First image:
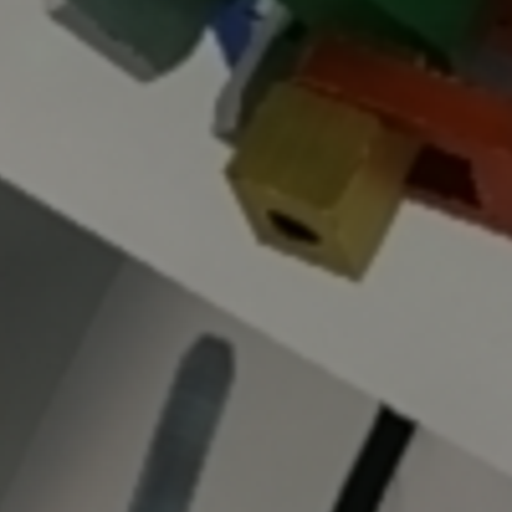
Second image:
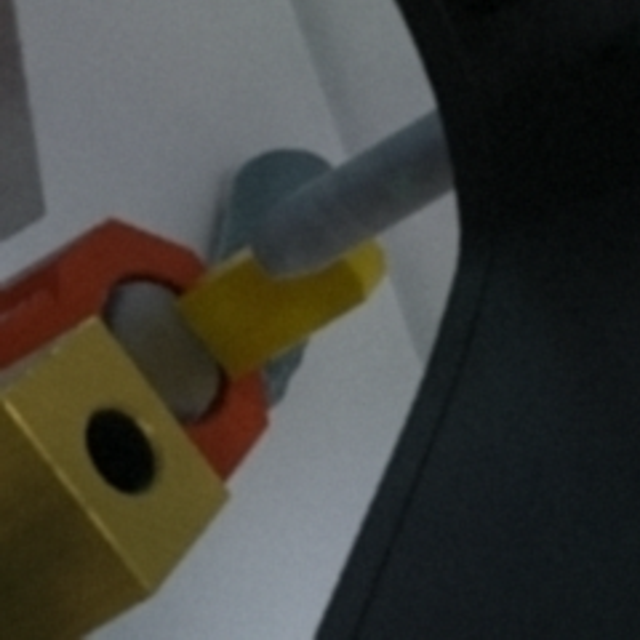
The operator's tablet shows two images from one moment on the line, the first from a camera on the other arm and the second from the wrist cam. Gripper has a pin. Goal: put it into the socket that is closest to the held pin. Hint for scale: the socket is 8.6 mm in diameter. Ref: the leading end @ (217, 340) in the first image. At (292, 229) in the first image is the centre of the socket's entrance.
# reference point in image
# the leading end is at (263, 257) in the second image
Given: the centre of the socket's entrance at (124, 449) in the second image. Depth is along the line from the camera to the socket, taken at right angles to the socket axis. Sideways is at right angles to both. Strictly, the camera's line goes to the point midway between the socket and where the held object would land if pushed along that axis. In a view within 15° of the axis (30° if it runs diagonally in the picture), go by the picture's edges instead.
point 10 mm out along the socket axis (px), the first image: (261, 289)
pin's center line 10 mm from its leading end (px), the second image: (354, 202)
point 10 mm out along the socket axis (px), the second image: (210, 396)
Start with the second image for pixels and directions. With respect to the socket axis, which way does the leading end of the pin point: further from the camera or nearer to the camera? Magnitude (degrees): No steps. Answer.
7° nearer
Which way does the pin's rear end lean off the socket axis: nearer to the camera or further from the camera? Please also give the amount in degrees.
7° further
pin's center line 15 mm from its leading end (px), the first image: (181, 442)
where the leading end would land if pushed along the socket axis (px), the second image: (75, 371)
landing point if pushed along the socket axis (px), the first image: (288, 204)
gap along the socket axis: 22 mm
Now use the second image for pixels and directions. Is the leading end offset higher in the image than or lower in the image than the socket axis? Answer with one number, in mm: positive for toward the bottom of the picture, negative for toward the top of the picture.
-9
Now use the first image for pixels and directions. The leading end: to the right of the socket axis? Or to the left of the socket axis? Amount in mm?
2 mm left
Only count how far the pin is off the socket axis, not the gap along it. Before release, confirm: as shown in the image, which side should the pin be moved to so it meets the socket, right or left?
Right
